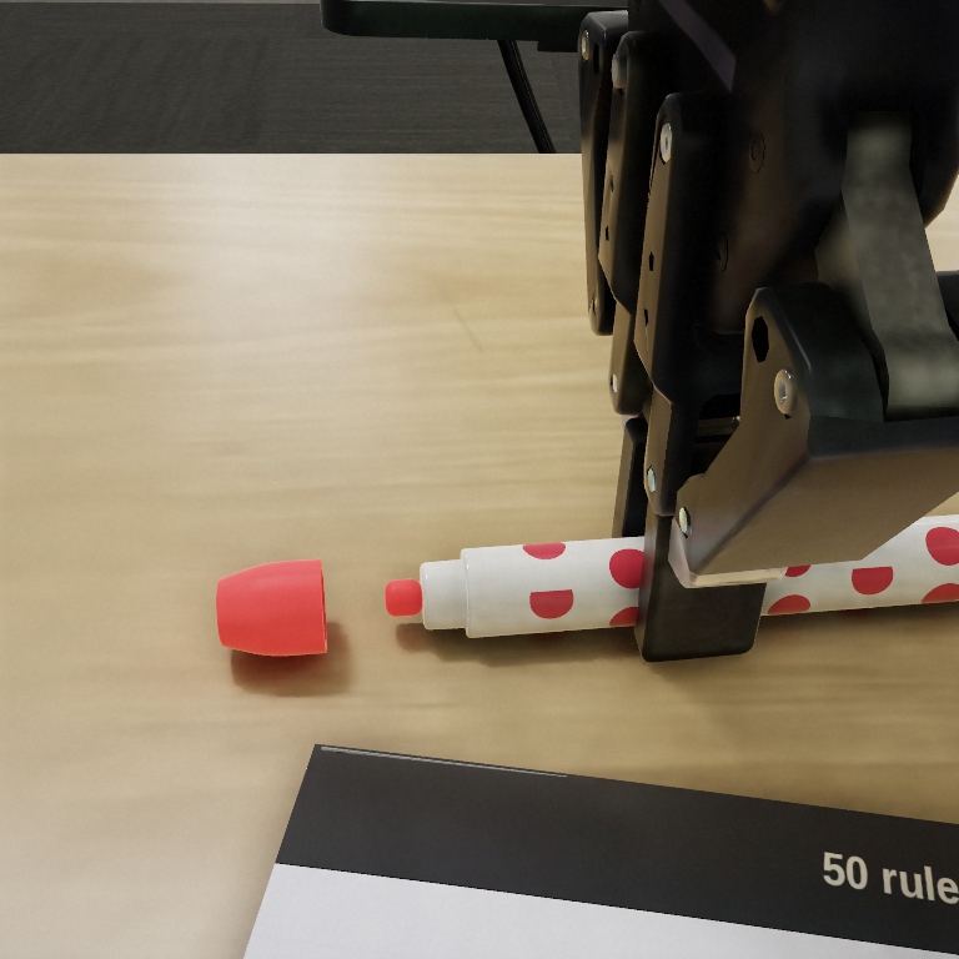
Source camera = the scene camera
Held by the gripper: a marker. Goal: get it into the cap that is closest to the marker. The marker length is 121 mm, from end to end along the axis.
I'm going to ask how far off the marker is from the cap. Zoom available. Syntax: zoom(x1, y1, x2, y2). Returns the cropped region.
zoom(280, 330, 700, 750)
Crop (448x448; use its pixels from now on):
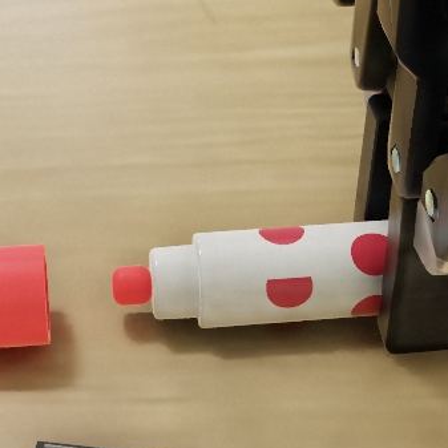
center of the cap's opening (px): [46, 293]
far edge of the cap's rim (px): [48, 293]
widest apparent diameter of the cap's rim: 77 px
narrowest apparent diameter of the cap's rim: 3 px
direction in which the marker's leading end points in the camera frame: [-0.99, 0.06, -0.09]
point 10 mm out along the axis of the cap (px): [104, 289]
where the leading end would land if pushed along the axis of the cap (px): [47, 291]
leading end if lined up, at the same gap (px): [112, 289]
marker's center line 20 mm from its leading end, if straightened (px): [224, 279]
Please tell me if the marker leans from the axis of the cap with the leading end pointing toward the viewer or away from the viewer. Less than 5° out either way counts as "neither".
neither
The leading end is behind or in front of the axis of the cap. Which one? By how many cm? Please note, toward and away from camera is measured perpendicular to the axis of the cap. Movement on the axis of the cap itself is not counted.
Unclear from this view: probably between 1.00 cm in front and 1.60 cm behind. I'd look again from closer, or from another side.
